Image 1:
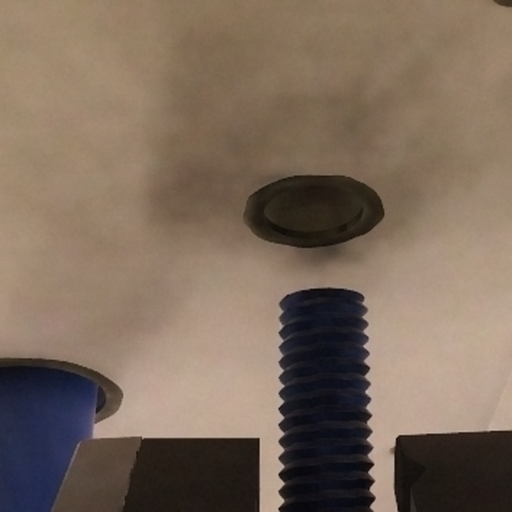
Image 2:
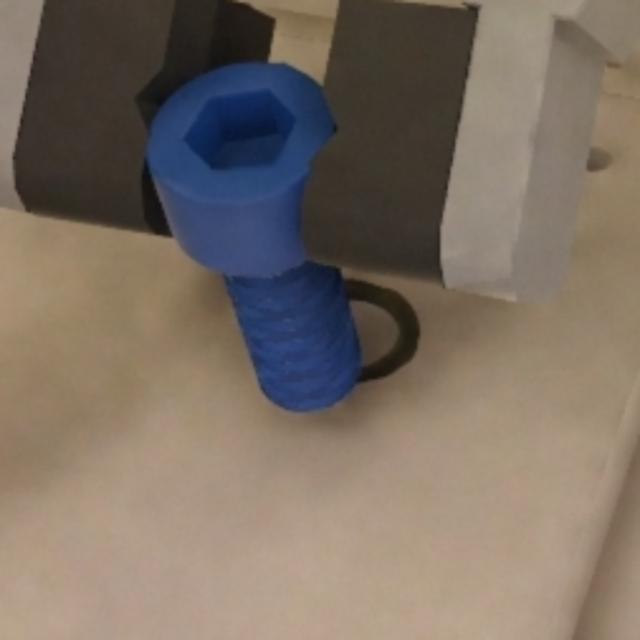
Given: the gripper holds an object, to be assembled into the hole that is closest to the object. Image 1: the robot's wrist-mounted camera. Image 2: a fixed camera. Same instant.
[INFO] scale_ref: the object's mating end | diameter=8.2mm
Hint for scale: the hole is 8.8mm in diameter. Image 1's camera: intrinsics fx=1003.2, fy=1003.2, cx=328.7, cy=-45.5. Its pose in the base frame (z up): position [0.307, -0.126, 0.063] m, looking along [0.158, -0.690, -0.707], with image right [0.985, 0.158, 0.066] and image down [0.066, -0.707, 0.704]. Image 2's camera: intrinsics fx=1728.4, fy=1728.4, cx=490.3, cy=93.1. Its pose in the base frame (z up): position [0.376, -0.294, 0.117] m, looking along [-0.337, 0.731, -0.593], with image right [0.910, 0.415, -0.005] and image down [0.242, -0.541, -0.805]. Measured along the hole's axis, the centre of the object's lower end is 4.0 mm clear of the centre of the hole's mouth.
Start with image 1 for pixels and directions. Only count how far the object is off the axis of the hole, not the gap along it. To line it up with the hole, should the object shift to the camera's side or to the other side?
the camera's side
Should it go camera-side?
Yes.
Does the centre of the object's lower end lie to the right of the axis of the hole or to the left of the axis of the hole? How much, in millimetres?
Right, 0.4 mm
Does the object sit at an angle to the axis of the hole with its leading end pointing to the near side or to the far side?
Near side
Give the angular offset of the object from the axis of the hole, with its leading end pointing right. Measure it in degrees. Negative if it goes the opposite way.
2
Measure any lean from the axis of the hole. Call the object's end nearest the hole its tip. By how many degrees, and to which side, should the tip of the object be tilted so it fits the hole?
2° to the left
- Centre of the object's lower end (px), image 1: x=323, y=300
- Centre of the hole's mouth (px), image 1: x=313, y=213
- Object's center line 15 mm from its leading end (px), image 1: x=327, y=481
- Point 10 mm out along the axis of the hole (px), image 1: x=320, y=320
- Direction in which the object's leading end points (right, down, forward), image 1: [-0.03, -0.83, 0.56]
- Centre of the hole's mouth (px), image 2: x=344, y=331
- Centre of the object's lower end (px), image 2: x=311, y=371
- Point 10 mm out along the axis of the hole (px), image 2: x=338, y=240
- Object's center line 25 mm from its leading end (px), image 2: x=250, y=160
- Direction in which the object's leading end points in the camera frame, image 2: [0.09, 0.68, 0.72]
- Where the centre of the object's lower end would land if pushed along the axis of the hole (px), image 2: x=315, y=407
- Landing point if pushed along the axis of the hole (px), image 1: x=320, y=260
